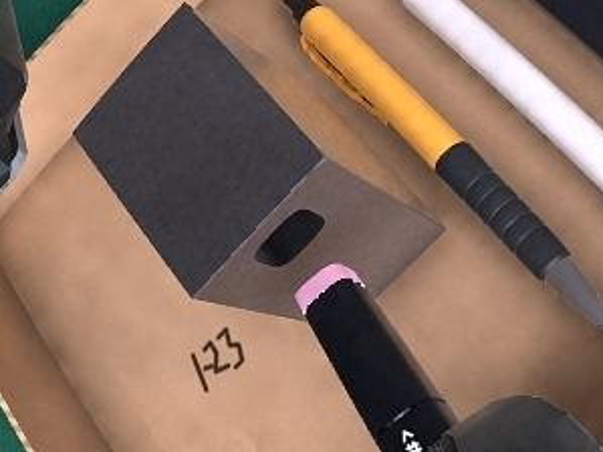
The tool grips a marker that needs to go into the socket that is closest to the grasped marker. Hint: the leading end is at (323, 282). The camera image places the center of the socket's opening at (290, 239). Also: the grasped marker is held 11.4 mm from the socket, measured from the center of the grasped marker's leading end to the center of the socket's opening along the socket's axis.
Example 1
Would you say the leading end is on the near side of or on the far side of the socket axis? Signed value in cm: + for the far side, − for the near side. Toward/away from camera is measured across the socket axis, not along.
0.35
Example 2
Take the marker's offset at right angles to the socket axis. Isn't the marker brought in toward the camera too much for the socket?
No
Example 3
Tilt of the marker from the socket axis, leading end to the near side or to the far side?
Far side
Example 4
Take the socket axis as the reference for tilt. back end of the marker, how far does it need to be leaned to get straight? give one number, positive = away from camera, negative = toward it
+4°
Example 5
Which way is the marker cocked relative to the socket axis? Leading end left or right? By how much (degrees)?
7° right
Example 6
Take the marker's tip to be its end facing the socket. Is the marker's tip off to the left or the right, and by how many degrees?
The right, 7°
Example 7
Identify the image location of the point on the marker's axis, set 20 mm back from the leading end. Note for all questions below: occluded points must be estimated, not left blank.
(369, 355)
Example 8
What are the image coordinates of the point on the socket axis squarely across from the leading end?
(321, 276)
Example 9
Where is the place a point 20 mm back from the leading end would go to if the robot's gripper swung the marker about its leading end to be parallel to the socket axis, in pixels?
(380, 350)
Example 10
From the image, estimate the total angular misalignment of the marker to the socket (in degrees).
8
